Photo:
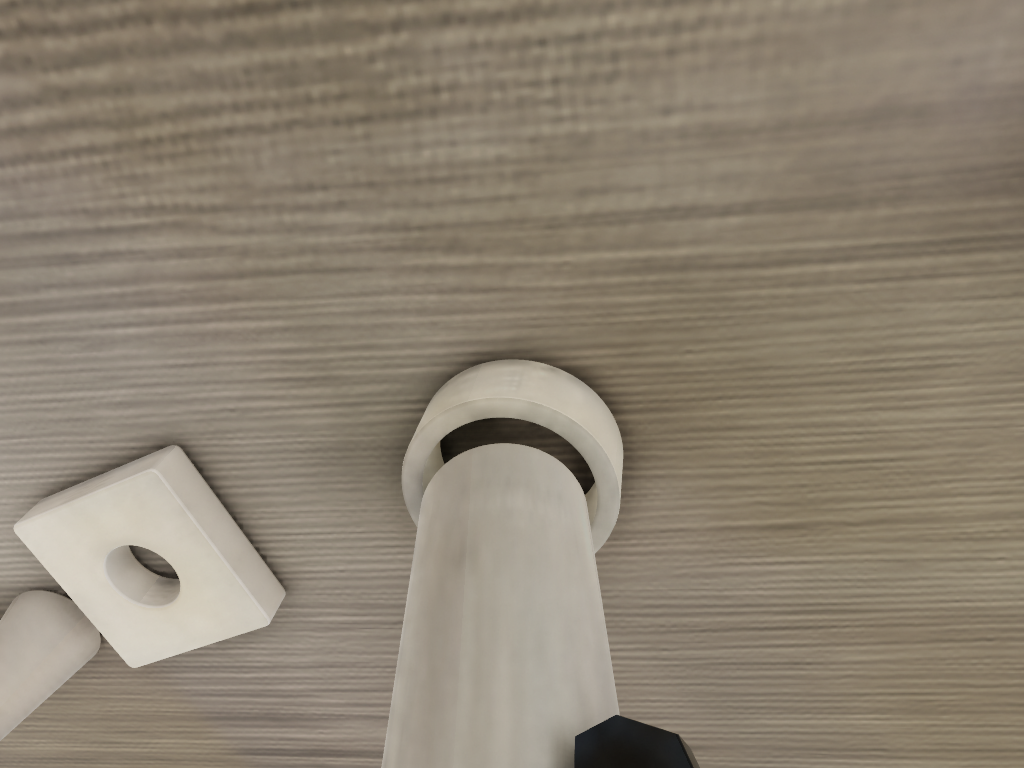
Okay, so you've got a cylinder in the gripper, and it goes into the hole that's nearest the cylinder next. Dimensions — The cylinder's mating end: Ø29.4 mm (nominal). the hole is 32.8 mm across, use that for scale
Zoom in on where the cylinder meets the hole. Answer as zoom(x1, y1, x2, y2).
zoom(240, 258, 750, 768)
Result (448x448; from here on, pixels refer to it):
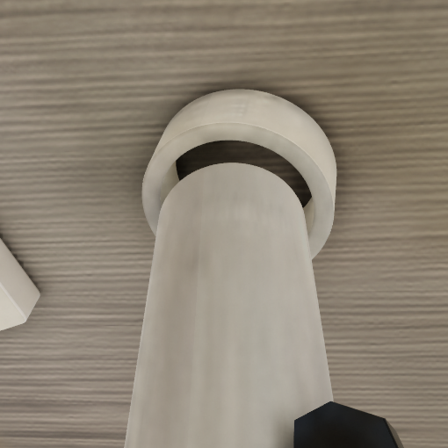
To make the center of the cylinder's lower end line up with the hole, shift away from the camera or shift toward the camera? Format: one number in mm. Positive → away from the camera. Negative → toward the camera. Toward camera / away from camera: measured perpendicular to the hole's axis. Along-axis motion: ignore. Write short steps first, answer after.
Leading end at (231, 223), hole at (235, 208)
Gap along the axis ≈ 7.4 mm
Pushed straight in, it lands at (237, 202)
Its miss has a component of 6.0 px toward the camera
Scale that way ≈ 3.85 px/mm
Offset = 6.0 / 3.85 = 1.6 mm
=> 1.6
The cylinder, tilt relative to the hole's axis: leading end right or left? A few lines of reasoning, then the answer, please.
Leading end at (231, 223)
50 mm back along its center line: (232, 425)
If it were straight, that would be at (177, 431)
The difference has a component of 51.7 px right
At about 7.0 px/mm, that's 51.7 / 7.0 = 7.4 mm
Its rear end leans asin(7.4 / 50) = 9° that way, so its leading end points left
=> left
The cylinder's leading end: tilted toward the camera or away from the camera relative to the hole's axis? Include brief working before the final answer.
Leading end at (231, 223)
50 mm back along its center line: (232, 425)
If it were straight, that would be at (177, 431)
The difference has a component of 17.1 px toward the camera
At about 4.65 px/mm, that's 17.1 / 4.65 = 3.7 mm
Its rear end leans asin(3.7 / 50) = 4° that way, so its leading end points away from the camera
=> away
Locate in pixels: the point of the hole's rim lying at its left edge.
(160, 188)
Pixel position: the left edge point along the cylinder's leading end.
(159, 210)
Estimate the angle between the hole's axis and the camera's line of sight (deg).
37°
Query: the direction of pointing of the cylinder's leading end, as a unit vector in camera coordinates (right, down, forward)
[-0.01, -0.44, 0.90]
